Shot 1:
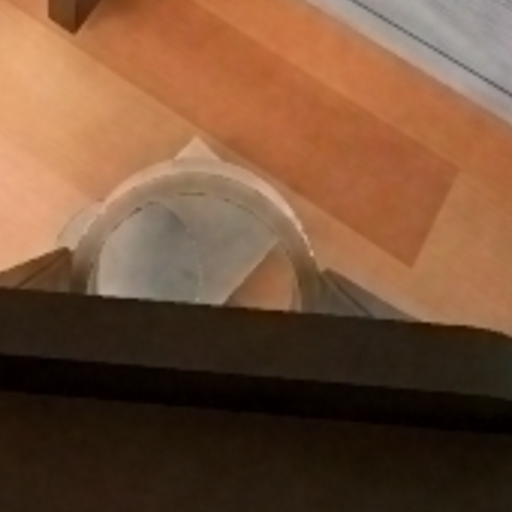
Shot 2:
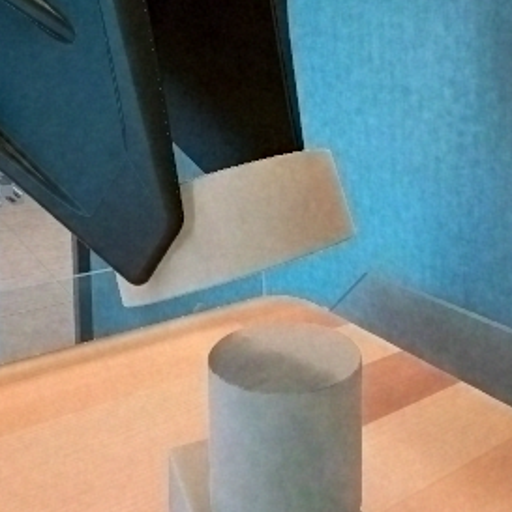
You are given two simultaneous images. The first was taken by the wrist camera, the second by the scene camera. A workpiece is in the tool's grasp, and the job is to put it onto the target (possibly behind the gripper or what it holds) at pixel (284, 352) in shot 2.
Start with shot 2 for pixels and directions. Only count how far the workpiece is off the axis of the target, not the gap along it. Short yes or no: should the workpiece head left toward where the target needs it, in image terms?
No
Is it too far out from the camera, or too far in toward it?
Too far in toward the camera, 9.2 mm.
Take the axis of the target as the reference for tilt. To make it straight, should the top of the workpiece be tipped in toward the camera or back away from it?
It should be tipped 15 degrees in toward the camera.
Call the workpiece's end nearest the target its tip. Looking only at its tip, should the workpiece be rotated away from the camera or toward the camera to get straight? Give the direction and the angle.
Away from the camera, 15°
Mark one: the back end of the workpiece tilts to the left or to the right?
left
